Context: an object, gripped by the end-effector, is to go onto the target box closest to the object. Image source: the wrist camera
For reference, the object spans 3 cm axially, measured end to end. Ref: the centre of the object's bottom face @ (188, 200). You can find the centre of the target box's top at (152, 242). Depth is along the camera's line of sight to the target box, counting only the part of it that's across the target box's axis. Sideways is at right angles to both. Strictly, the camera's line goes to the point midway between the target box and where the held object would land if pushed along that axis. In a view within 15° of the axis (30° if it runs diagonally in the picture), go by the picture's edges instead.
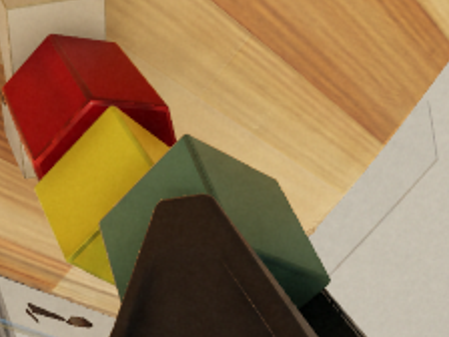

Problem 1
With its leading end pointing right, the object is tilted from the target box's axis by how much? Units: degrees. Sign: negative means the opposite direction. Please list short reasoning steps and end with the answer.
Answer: Leading end at (188, 200)
10 mm back along its center line: (202, 234)
If it were straight, that would be at (209, 228)
The difference has a component of 8.4 px left
At about 4.91 px/mm, that's 8.4 / 4.91 = 1.7 mm
Its tail end leans asin(1.7 / 10) = 10° that way, so its leading end points right
Answer: +10
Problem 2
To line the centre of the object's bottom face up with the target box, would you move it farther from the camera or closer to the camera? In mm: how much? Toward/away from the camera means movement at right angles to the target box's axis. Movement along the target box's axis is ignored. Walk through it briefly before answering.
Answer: Leading end at (188, 200), target box at (152, 242)
Gap along the axis ≈ 4.5 mm
Pushed straight on, it lands at (180, 187)
Its miss has a component of 31.1 px closer to the camera
Scale that way ≈ 3.11 px/mm
Offset = 31.1 / 3.11 = 10.0 mm
Answer: farther, 10.0 mm
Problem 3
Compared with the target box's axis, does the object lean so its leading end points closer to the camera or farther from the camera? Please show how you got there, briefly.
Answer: If it were straight, the object would be seen about 46° from end-on
It's seen about 50° from end-on
Its tail end leans 50 - 46 = 4° farther from the camera, so its leading end points closer to the camera
Answer: closer
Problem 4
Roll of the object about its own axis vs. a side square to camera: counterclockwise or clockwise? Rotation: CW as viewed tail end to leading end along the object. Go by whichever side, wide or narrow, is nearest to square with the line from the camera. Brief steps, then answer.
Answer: Across its leading end, its midline runs from (146, 241) to (234, 155)
Square to the camera, that would run from (126, 225) to (250, 174)
So it's rolled about 32° counterclockwise
Answer: counterclockwise
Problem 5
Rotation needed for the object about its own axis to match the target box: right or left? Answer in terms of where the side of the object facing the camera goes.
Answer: right
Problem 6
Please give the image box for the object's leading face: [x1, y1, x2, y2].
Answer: [95, 129, 277, 257]
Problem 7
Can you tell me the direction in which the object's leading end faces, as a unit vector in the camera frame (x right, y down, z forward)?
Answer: [-0.29, -0.58, 0.76]
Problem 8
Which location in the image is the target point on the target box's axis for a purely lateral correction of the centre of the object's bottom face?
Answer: (160, 255)
